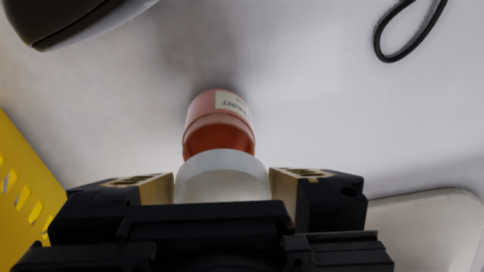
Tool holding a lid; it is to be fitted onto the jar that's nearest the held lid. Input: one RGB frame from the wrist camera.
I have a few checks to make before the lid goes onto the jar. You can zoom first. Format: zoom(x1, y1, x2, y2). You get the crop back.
zoom(120, 80, 310, 270)
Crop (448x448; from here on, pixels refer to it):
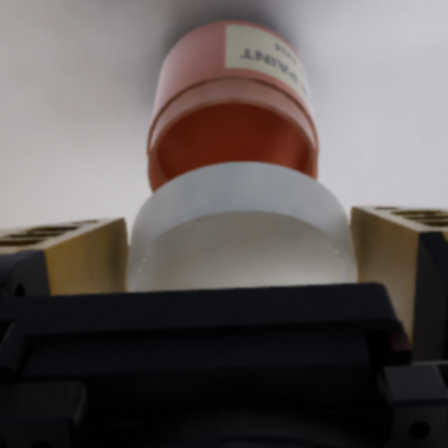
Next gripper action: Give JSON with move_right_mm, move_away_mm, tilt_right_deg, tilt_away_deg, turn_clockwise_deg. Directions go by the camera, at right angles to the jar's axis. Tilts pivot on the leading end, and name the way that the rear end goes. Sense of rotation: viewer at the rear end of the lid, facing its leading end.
{"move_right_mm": -2.1, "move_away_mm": -0.4, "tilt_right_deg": -1, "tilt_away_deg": -9, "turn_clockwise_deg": 0}
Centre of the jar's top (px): [233, 173]
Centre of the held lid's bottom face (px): [241, 241]
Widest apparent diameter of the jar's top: 172 px
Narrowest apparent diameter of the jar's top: 142 px
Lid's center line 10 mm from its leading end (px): [242, 273]
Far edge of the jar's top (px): [234, 240]
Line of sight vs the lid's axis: 48°
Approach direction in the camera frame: [-0.06, -0.51, 0.86]
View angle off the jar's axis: 34°
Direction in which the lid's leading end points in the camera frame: [-0.07, -0.63, 0.77]
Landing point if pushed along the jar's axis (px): [241, 174]
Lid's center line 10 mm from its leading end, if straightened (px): [242, 268]
